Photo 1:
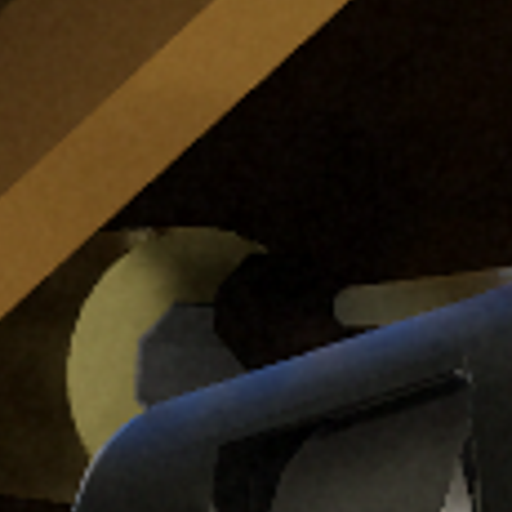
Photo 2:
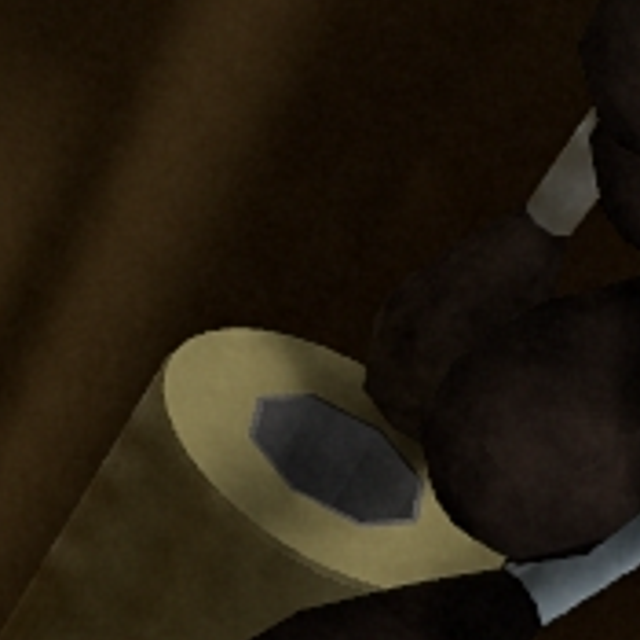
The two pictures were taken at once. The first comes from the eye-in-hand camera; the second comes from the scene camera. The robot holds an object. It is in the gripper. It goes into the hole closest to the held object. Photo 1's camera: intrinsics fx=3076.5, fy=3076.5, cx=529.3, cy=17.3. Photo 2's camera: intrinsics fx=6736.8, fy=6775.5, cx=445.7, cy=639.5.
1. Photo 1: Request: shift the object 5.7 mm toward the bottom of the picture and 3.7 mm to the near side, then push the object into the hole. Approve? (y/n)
No. Tilt the object's rear end 2 deg toward the bottom of the picture and 3 deg to the near side, pivoting on its leading end. Then make that move, and slide it straight in.
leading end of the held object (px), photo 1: [244, 314]
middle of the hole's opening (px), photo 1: [199, 371]
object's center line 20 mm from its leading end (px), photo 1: [350, 307]
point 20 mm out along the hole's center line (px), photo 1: [292, 374]
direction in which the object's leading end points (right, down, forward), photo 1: [-0.58, 0.11, 0.81]
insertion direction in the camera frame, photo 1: [-0.53, 0.08, 0.84]
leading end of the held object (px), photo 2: [403, 421]
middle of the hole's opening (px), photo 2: [337, 459]
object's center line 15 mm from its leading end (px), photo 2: [512, 269]
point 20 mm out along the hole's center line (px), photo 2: [468, 252]
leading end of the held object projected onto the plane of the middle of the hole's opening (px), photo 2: [390, 442]
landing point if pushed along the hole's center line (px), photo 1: [234, 314]
